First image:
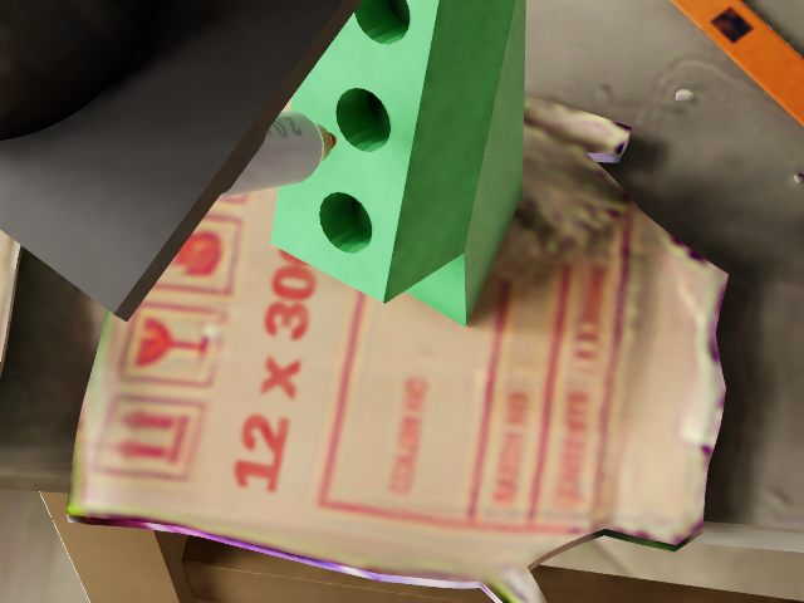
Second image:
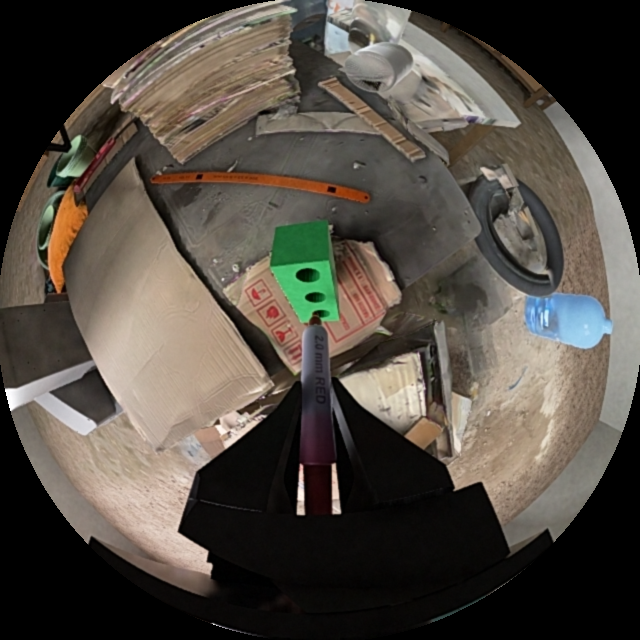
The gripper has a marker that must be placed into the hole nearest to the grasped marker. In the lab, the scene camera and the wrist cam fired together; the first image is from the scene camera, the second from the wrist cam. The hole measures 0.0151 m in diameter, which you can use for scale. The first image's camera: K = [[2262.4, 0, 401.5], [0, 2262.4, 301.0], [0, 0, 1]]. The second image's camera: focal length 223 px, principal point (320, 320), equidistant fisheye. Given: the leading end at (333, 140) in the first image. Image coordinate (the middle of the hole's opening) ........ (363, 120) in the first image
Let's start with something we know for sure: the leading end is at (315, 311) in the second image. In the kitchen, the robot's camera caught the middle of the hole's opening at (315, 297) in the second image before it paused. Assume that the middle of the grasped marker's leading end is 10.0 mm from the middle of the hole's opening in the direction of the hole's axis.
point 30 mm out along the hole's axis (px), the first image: (281, 163)
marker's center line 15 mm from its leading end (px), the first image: (300, 145)
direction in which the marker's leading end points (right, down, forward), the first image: [0.45, -0.14, 0.88]
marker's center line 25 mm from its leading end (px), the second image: (315, 341)
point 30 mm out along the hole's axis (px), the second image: (315, 338)
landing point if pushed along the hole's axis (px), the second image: (315, 298)
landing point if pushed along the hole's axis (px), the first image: (359, 126)
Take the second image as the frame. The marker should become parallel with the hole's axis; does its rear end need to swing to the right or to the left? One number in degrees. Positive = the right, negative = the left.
-1
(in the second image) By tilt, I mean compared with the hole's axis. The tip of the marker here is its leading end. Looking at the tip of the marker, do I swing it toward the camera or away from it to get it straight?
Toward
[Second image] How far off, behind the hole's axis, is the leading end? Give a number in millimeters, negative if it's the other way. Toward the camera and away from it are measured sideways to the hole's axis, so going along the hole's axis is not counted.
1.9
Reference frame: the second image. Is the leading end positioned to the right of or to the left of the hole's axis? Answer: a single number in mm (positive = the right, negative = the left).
-0.4
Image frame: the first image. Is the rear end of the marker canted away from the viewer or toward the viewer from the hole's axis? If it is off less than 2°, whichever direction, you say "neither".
toward
